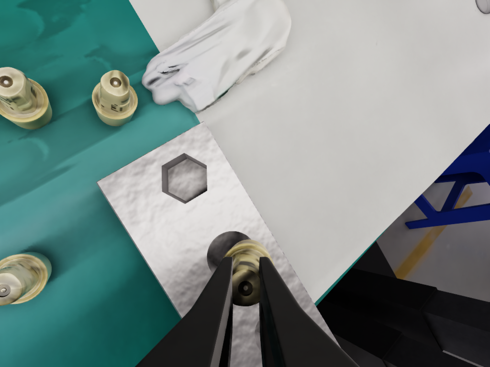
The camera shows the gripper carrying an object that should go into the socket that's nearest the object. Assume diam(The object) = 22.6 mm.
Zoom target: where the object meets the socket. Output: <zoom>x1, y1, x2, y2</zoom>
<zoom>180, 200, 310, 330</zoom>
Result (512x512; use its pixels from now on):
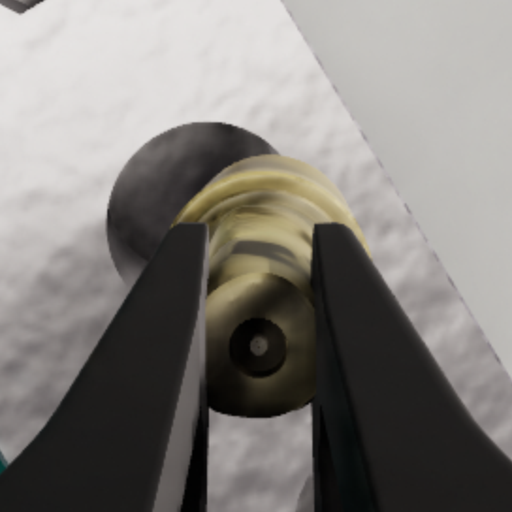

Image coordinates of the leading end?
[272, 238]

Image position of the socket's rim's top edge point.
[207, 121]

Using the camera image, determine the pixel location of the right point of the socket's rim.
[307, 220]

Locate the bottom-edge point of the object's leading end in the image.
[272, 324]

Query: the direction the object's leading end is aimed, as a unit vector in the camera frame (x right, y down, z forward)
[0.05, 0.03, 1.00]

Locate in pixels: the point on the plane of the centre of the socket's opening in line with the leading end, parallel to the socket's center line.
[267, 231]

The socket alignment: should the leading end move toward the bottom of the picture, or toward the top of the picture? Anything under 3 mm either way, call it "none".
none

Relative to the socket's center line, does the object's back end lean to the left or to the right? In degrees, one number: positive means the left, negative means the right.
10

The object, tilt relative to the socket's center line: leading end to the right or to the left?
right

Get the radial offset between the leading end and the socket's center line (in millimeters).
7.5 mm
